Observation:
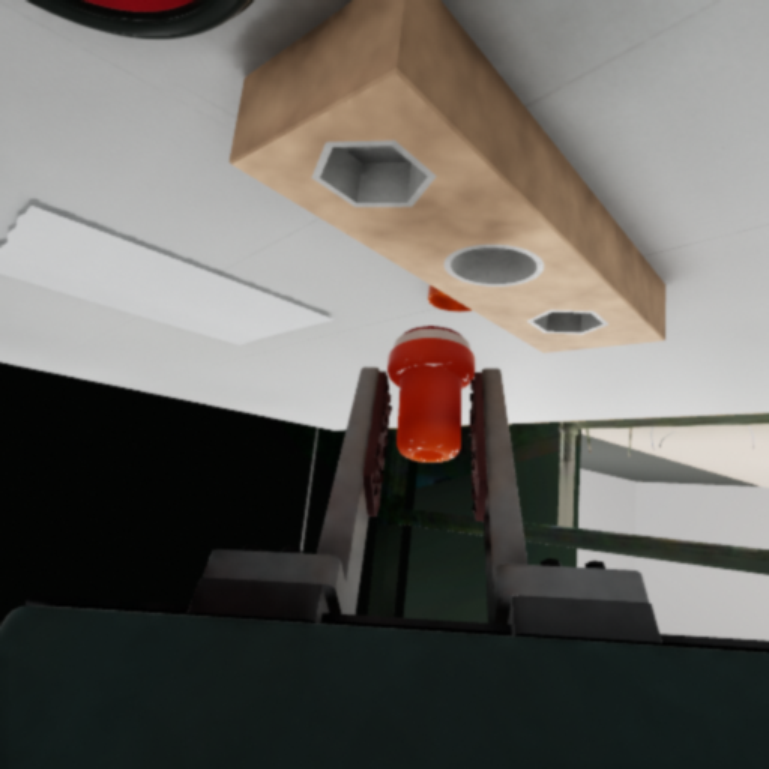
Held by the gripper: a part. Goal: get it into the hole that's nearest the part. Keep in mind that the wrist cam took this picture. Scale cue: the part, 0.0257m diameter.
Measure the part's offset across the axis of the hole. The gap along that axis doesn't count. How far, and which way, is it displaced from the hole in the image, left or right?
16.7 mm left

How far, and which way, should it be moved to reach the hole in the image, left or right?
16.7 mm right

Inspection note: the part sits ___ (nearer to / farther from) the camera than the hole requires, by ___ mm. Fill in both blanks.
Nearer to, 2.0 mm

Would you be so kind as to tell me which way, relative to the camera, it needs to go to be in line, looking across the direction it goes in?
Away from the camera

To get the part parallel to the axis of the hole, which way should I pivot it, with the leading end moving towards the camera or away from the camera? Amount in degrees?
13 deg towards

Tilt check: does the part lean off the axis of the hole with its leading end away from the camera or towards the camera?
away

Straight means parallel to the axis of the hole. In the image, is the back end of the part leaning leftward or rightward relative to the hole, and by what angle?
Rightward, 4°
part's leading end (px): [431, 343]
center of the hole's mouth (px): [493, 267]
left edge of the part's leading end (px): [395, 342]
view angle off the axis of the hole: 65 deg
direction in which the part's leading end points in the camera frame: [0.06, -0.90, 0.42]
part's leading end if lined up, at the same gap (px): [487, 349]
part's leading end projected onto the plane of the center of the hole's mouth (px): [439, 261]
